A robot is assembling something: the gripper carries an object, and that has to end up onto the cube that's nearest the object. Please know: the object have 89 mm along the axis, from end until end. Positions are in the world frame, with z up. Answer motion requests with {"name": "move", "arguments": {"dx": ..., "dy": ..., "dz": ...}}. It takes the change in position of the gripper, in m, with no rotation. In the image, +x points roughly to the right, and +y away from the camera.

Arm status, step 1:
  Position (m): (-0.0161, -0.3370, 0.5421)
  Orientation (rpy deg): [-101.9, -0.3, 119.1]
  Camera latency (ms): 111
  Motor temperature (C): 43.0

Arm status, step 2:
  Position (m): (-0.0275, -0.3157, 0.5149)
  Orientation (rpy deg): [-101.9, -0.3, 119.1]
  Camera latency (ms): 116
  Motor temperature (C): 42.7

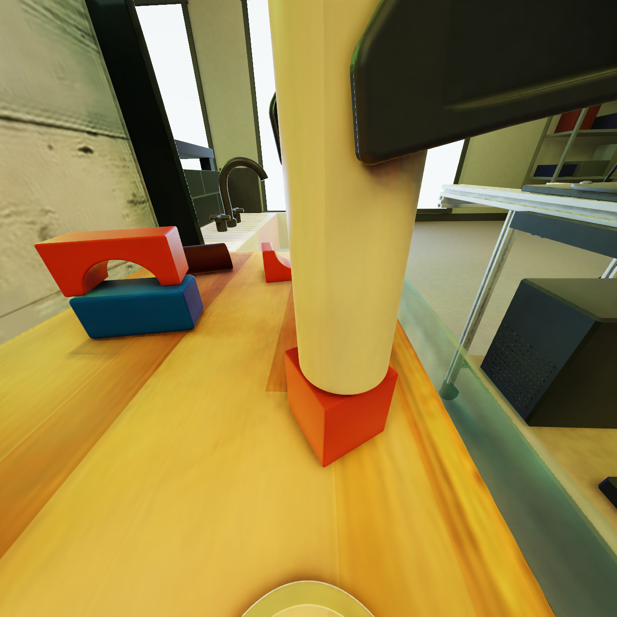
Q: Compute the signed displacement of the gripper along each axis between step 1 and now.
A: (-0.0114, 0.0213, -0.0272)
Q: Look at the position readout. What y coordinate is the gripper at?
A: -0.3157
